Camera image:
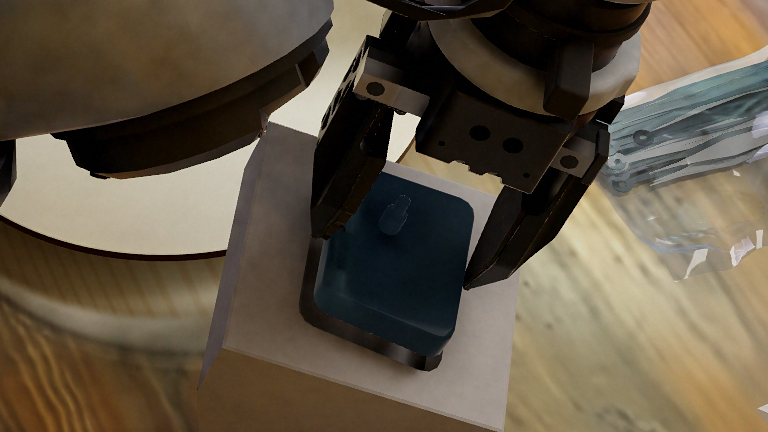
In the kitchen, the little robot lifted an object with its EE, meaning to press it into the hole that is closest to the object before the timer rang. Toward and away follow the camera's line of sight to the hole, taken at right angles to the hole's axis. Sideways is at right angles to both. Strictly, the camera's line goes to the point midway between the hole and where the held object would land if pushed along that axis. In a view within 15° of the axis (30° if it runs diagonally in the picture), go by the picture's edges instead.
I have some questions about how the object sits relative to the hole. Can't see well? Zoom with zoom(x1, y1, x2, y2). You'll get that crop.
zoom(210, 72, 570, 432)
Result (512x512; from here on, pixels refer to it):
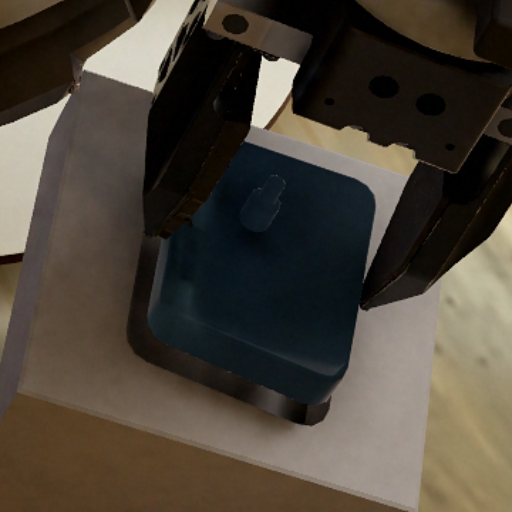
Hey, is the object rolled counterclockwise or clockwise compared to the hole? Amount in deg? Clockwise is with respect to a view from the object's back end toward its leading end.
1.4° clockwise
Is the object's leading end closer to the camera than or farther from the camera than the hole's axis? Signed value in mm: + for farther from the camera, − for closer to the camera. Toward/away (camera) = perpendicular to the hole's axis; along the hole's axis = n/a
-3
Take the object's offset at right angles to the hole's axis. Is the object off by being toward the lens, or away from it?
Toward the lens, 3 mm.
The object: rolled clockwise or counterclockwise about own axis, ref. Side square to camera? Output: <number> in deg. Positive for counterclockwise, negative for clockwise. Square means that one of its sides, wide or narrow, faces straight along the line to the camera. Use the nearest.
17.5
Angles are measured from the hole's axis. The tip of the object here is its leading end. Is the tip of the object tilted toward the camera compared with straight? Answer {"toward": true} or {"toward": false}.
{"toward": true}
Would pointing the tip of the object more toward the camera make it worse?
Yes
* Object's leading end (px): [255, 278]
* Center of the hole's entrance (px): [245, 284]
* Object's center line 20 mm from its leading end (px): [287, 228]
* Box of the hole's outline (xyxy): [126, 147, 359, 420]
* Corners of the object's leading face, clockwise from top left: [178, 147], [362, 211], [335, 413], [139, 349]
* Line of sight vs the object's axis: 41.1°
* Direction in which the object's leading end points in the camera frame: [-0.35, 0.58, 0.74]
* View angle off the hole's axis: 38.3°
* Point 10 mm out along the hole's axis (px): [260, 261]
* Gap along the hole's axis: 8 mm
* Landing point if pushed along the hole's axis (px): [243, 296]
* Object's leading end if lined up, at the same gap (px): [257, 266]
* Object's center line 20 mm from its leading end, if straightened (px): [286, 231]
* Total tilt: 2.9°
